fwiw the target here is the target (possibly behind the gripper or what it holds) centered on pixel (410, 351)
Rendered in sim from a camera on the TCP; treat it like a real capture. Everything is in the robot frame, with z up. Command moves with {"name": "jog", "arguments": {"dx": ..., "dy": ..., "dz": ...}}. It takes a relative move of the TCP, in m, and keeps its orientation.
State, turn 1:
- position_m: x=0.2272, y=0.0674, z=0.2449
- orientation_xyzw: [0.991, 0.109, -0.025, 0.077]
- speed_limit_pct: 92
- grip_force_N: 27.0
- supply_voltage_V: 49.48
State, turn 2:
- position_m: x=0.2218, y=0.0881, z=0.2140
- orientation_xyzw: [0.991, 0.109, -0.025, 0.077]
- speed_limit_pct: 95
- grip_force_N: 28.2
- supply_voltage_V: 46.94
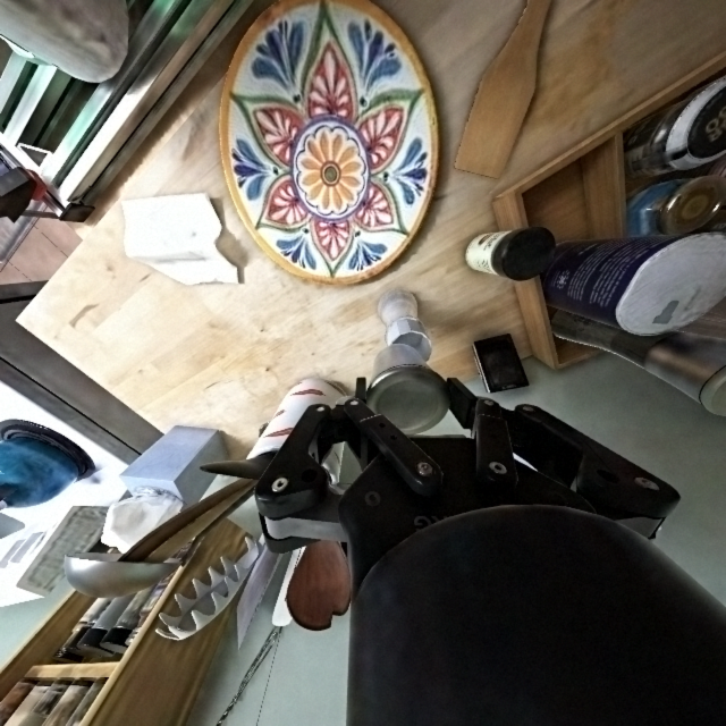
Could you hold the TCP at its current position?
{"name": "jog", "arguments": {"dx": 0.0000, "dy": 0.0000, "dz": 0.0000}}
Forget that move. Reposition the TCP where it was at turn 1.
{"name": "jog", "arguments": {"dx": 0.0054, "dy": -0.0207, "dz": 0.0309}}
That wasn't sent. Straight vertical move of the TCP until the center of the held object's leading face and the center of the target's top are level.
{"name": "jog", "arguments": {"dx": 0.0000, "dy": 0.0000, "dz": -0.0044}}
